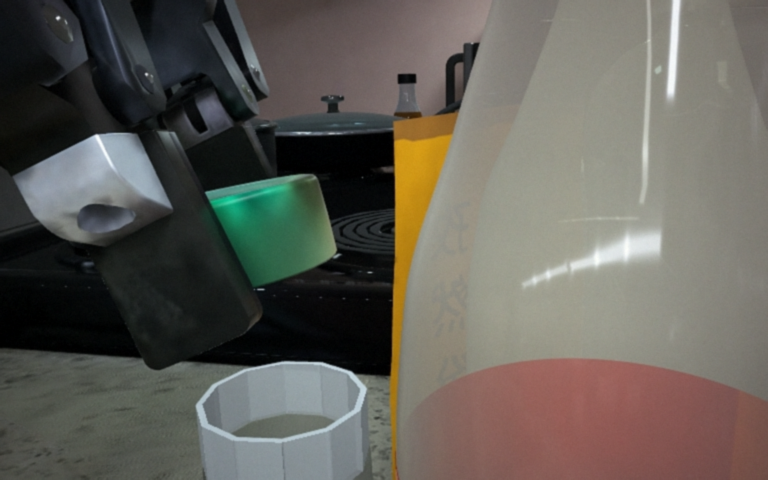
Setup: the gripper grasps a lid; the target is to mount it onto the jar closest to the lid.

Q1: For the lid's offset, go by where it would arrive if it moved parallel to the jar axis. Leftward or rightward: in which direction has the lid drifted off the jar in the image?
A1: Leftward
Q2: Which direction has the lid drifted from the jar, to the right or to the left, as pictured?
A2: It has drifted to the left.
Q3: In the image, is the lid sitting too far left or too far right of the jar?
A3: Left
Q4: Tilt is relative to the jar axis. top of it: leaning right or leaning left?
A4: left
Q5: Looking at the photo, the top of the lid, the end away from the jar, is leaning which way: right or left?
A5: left
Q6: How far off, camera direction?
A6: 4.7 mm too far from the camera.
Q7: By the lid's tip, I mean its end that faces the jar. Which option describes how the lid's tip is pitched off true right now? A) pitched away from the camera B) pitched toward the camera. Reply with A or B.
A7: B
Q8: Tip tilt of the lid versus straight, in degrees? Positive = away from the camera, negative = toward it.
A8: -6°
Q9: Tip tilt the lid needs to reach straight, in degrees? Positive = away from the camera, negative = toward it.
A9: +6°
